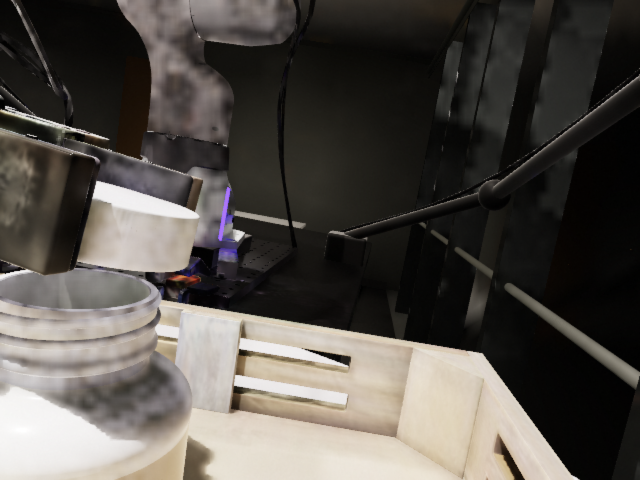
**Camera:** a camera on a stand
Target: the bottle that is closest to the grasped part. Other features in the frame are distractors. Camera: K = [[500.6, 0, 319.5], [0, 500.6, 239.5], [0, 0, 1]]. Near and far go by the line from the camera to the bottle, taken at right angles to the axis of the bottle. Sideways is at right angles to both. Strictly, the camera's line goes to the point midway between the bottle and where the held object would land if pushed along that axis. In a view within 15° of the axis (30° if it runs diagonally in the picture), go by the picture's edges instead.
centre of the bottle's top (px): (78, 287)
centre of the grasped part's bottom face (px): (96, 243)
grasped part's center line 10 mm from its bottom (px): (107, 199)
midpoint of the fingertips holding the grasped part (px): (148, 219)
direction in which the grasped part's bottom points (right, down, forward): [-0.28, 0.96, 0.08]
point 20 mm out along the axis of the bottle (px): (86, 198)
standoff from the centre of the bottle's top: 10.6 mm
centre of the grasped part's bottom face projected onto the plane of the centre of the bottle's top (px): (92, 290)
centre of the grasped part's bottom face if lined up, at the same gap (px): (82, 240)
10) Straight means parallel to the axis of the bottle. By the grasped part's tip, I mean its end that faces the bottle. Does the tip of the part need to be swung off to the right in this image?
Yes.
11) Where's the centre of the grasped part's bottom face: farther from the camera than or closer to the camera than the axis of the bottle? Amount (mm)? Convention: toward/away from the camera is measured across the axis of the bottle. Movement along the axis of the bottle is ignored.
closer, 2.3 mm
